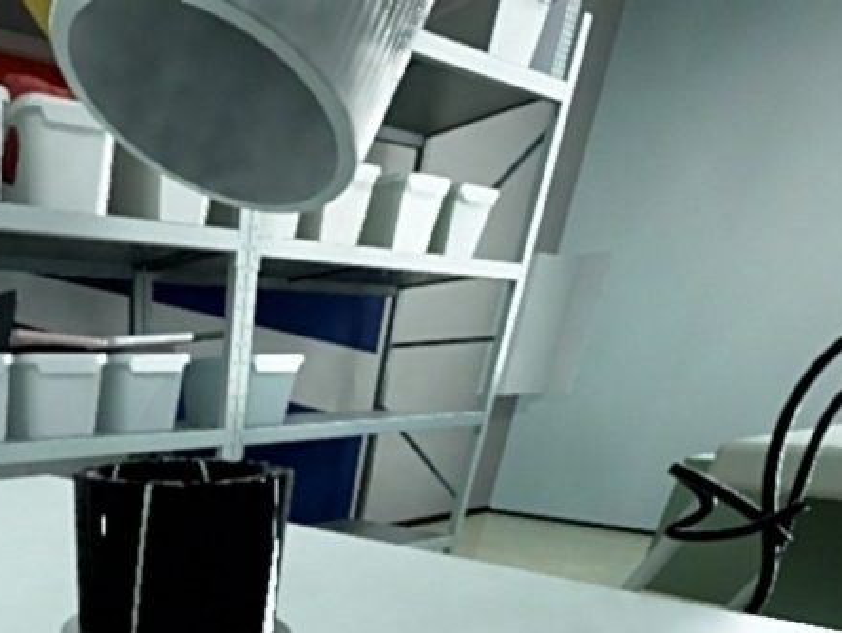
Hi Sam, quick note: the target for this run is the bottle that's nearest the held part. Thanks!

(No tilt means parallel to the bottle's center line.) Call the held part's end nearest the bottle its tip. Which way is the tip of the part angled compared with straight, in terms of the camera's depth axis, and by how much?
Toward the camera, 9°
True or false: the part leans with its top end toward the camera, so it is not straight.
False
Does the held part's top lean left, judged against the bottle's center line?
no
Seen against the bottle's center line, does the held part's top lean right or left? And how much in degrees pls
right, 22°
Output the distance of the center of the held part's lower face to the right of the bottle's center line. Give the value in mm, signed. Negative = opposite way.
1
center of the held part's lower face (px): (202, 117)
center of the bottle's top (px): (180, 470)
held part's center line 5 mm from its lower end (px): (229, 43)
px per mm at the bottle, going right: 9.4
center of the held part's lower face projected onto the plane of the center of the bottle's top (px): (186, 471)
